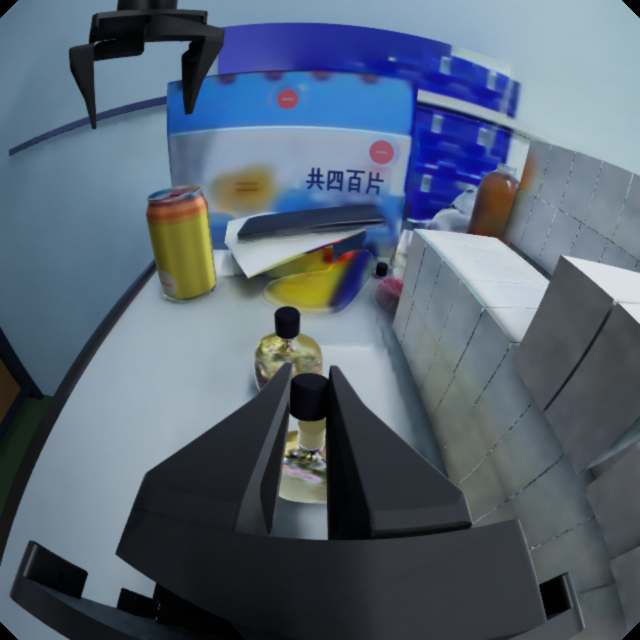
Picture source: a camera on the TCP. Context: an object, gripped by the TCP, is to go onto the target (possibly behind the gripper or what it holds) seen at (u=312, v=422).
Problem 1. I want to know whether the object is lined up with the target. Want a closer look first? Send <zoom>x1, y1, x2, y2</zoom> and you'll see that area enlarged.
<zoom>250, 360, 350, 460</zoom>
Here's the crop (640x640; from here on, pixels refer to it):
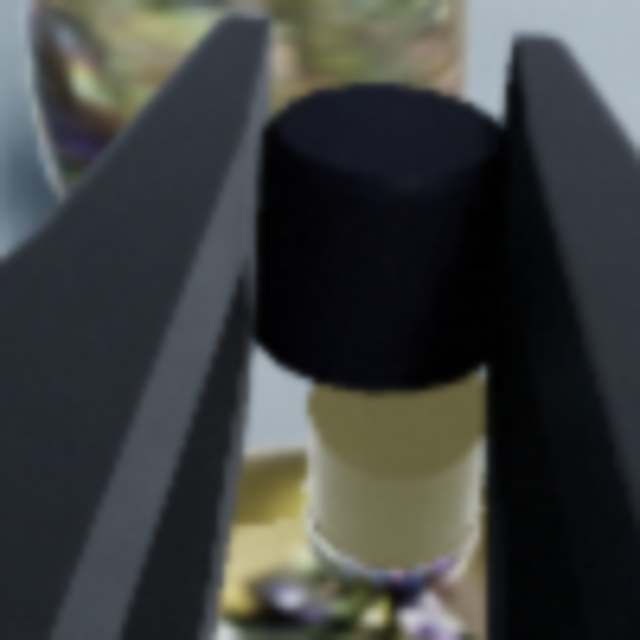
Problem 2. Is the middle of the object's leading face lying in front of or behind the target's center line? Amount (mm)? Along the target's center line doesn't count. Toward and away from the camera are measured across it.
0.4 mm behind
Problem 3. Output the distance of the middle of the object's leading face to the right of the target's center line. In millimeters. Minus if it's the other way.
-1.7
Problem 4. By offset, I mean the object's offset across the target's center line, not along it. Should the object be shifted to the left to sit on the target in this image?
No
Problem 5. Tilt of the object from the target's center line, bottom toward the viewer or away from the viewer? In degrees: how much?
24 degrees toward
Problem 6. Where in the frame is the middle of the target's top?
[399, 402]
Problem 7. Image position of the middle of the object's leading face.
[375, 335]
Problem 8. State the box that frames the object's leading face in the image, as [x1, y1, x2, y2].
[250, 276, 500, 401]
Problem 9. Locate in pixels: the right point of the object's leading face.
[500, 343]
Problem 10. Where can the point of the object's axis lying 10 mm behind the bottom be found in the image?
[384, 189]
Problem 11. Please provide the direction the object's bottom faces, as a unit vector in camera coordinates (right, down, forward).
[-0.07, 0.97, 0.22]
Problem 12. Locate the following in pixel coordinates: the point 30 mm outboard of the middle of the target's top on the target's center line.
[416, 83]
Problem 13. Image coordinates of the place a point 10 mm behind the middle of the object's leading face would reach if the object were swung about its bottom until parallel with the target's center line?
[378, 234]
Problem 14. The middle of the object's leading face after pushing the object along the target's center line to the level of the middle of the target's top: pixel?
[372, 395]
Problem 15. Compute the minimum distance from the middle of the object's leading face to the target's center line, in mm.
1.7
